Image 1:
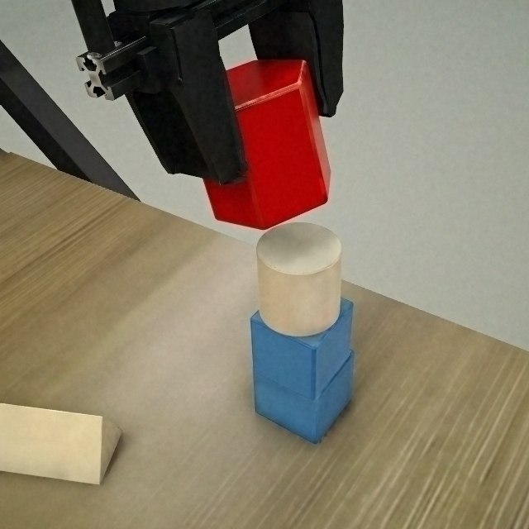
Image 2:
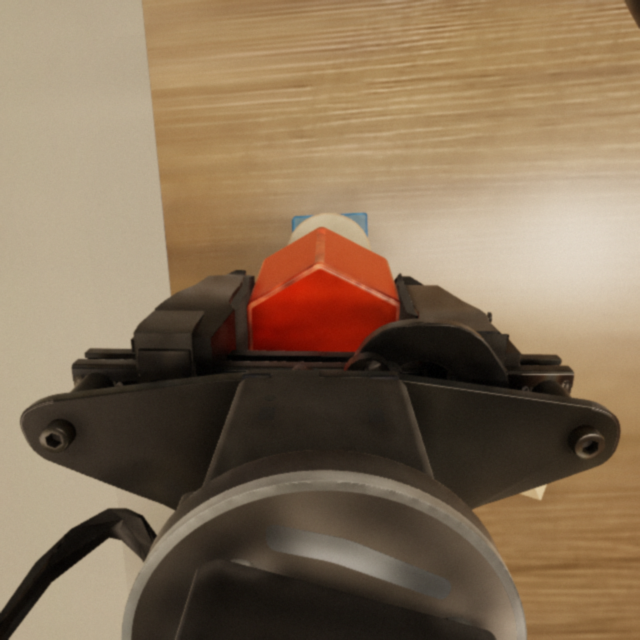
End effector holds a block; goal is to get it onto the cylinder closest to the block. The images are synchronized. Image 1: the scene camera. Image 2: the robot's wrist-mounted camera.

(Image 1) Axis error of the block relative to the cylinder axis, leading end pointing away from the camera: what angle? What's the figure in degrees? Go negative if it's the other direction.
-6
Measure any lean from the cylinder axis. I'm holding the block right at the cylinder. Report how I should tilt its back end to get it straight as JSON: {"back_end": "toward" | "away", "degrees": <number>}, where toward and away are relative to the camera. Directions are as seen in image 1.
{"back_end": "toward", "degrees": 6}
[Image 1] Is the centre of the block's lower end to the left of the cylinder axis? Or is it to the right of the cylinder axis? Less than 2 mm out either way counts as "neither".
left
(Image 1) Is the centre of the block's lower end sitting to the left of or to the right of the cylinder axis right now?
left
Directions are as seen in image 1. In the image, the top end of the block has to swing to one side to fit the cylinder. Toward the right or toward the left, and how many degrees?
Toward the right, 12°
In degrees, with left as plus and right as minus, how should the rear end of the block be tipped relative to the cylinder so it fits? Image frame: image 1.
-12°
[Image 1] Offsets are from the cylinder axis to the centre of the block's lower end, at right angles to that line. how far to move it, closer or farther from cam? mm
closer, 6.3 mm
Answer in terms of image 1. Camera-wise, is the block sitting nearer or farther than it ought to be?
farther
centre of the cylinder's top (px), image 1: (299, 246)
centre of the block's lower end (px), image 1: (274, 197)
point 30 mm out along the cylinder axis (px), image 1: (299, 169)
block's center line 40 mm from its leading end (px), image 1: (244, 82)
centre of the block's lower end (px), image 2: (324, 292)
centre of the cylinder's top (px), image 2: (328, 256)
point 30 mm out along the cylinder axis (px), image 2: (322, 261)
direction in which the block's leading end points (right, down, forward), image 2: [0.03, -0.37, 0.93]
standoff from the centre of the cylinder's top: 15.8 mm
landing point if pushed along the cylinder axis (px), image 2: (327, 287)
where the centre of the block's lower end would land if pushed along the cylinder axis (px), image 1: (275, 235)
